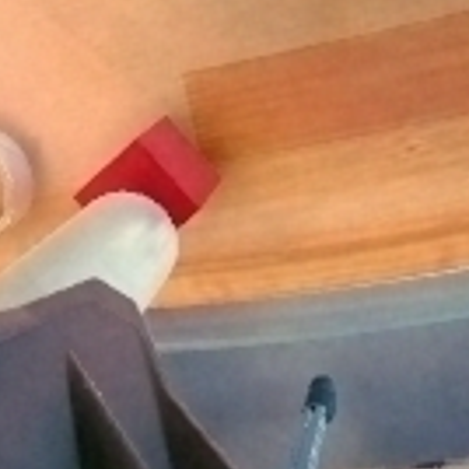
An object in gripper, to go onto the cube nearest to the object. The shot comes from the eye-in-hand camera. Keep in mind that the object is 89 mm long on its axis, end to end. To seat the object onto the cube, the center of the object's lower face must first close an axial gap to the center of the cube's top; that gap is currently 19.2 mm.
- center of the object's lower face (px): [126, 242]
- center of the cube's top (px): [134, 203]
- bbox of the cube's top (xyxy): [70, 136, 201, 266]
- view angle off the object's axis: 24°
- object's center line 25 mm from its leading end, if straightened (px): [92, 277]
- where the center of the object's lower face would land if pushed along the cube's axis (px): [148, 219]
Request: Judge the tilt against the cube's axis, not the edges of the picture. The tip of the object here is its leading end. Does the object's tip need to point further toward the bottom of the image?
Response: No
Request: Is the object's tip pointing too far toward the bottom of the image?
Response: Yes
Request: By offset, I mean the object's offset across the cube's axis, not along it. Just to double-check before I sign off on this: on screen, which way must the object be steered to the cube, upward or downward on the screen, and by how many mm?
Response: Upward, 4 mm
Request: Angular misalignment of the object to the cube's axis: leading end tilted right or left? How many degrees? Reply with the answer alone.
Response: left, 3°
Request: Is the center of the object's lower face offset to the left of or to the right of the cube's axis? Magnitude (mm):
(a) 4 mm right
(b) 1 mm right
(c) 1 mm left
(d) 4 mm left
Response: a
